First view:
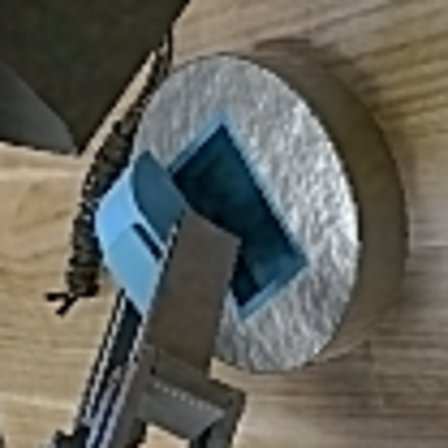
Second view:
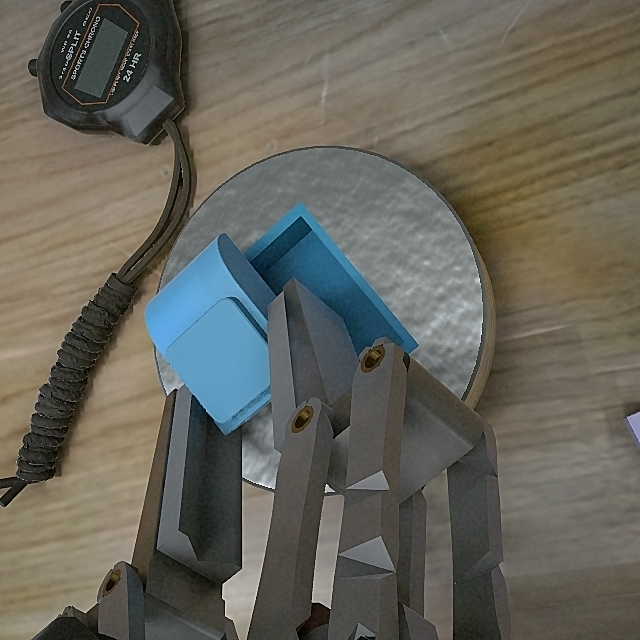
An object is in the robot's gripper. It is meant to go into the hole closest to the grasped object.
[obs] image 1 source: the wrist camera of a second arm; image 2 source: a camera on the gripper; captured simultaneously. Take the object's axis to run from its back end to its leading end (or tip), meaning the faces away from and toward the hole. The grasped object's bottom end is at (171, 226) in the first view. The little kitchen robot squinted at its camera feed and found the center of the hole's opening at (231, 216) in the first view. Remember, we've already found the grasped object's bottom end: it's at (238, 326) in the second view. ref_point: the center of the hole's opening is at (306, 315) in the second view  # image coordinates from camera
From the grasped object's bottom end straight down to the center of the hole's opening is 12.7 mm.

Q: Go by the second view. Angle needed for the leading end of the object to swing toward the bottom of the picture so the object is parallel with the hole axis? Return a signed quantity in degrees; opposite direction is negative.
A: 13.7

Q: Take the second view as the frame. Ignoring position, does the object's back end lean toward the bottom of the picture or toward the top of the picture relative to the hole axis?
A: down

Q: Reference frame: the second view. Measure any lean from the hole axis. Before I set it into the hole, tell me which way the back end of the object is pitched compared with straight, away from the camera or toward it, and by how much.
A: Toward the camera by 7.7°

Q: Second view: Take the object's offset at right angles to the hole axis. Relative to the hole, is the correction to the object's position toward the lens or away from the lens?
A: Toward the lens

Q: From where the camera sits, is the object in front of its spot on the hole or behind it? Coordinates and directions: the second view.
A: behind

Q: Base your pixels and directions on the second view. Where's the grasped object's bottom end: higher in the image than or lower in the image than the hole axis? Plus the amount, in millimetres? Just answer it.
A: 10 mm lower

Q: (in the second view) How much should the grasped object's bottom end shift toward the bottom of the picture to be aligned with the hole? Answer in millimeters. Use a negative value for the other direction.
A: -10

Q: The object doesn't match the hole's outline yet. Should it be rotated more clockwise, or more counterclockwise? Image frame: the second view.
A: It should be rotated more counterclockwise.

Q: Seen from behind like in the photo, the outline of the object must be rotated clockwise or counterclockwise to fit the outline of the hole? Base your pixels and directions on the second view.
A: counterclockwise

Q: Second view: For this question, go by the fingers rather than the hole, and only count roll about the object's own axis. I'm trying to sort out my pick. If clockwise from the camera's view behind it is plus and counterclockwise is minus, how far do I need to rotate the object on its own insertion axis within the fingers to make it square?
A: -1.7°

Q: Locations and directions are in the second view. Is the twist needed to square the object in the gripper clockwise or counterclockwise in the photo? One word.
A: counterclockwise

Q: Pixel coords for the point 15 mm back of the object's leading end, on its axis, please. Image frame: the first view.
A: (141, 244)

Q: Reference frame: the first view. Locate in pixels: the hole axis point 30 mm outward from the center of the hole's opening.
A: (166, 228)

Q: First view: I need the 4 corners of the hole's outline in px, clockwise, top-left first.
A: (223, 121), (300, 257), (240, 309), (169, 178)

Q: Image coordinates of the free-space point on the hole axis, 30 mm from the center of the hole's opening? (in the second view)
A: (268, 299)

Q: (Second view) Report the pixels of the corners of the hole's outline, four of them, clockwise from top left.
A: (217, 291), (300, 215), (404, 341), (311, 420)

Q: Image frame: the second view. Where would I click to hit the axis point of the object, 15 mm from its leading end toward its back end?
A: (217, 334)

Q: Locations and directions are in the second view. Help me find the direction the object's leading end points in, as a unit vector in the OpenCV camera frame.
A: [0.28, -0.13, 0.95]

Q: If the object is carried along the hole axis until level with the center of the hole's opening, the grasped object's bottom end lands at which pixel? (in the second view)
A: (255, 331)

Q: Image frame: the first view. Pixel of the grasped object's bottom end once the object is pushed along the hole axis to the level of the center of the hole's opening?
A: (197, 222)

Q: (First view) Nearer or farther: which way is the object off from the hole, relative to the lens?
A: Farther

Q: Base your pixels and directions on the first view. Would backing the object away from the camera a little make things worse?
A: Yes
